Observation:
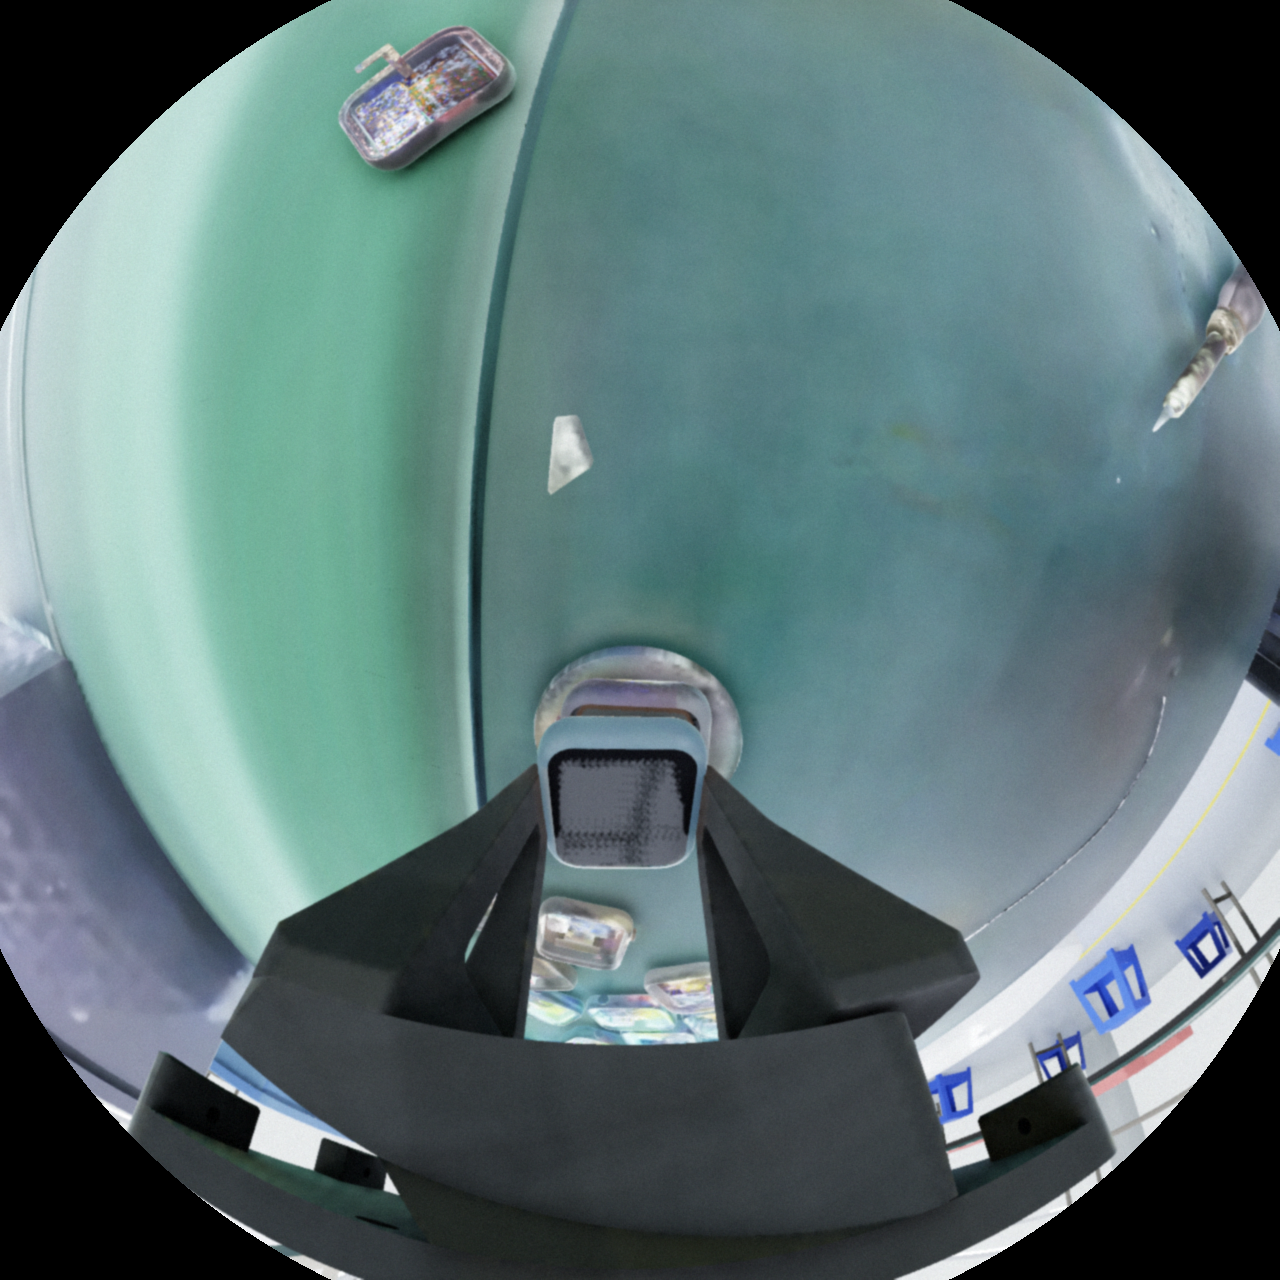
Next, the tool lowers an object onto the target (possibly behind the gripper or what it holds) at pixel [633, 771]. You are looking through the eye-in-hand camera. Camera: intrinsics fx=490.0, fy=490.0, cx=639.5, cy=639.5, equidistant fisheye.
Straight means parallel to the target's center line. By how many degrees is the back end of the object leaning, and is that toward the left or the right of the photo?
8°, toward the right.

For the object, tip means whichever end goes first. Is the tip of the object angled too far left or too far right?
Too far left

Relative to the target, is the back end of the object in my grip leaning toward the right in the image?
Yes

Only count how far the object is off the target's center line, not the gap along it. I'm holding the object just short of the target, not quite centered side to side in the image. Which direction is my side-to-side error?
Leftward.

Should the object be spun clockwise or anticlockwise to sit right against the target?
anticlockwise

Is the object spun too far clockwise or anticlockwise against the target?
clockwise
